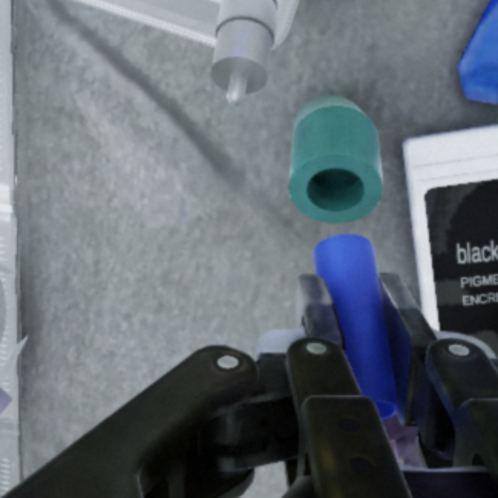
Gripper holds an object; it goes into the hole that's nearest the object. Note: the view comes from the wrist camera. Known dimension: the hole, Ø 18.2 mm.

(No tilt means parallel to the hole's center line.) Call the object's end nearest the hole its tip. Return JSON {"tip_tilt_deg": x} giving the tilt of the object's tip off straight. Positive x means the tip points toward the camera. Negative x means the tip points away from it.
{"tip_tilt_deg": 11}

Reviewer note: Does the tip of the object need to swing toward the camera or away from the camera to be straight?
The tip needs to swing 11° away from the camera.

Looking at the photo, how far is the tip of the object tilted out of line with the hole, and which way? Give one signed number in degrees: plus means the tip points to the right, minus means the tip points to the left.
-7°

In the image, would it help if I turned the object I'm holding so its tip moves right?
Yes

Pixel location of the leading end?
(343, 250)

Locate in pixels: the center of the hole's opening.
(335, 190)

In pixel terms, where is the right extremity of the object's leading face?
(373, 247)

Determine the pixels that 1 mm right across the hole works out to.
3.2

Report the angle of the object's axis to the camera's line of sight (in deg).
58°

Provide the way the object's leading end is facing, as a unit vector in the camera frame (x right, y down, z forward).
[-0.01, -0.77, 0.63]

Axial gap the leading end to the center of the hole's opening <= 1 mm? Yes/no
no

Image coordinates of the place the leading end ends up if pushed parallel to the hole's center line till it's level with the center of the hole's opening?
(342, 185)

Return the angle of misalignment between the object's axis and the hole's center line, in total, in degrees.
13°
